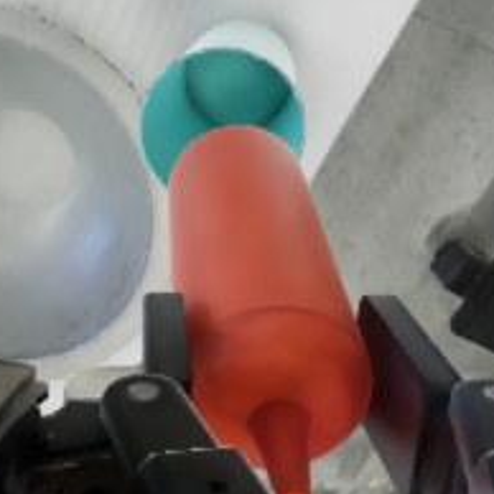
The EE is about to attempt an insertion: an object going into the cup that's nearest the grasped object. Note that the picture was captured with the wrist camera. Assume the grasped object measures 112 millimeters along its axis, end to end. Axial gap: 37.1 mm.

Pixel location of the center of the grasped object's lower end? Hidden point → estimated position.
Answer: (234, 186)
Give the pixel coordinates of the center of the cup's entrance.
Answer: (220, 132)
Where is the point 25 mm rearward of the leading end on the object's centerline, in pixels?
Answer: (243, 232)
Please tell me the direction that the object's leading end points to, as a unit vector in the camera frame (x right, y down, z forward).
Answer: [0.06, -0.55, 0.83]
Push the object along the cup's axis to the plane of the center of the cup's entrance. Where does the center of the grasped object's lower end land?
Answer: (245, 142)
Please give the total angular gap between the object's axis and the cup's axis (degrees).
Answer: 11
